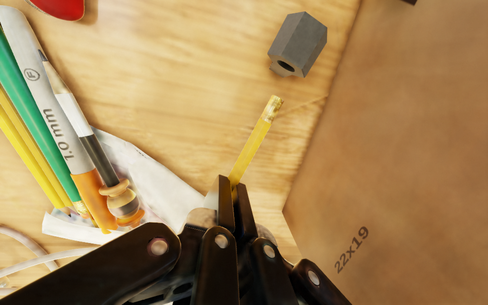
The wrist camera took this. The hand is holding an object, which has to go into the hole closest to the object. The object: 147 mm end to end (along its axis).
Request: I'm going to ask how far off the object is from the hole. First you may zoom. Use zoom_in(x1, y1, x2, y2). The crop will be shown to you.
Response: zoom_in(250, 30, 380, 160)
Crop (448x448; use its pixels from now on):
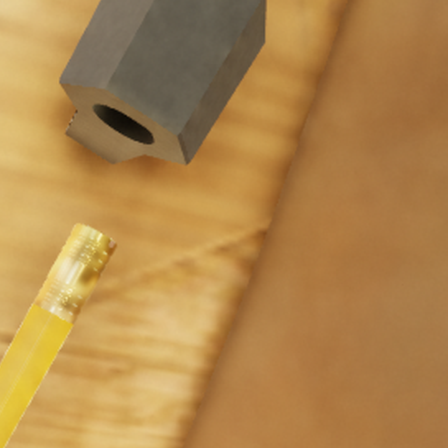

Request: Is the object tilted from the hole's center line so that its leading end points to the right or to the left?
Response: Left

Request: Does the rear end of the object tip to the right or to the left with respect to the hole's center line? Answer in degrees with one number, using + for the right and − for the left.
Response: 2

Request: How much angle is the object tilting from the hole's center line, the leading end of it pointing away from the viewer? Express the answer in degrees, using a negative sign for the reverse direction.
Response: 6

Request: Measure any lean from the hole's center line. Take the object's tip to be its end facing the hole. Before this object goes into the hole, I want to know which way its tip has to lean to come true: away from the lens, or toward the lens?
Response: Toward the lens
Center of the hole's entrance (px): (124, 125)
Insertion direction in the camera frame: [0.48, -0.82, -0.30]
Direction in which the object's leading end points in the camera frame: [0.47, -0.86, -0.20]
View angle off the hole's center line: 77°
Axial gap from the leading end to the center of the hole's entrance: 15 mm
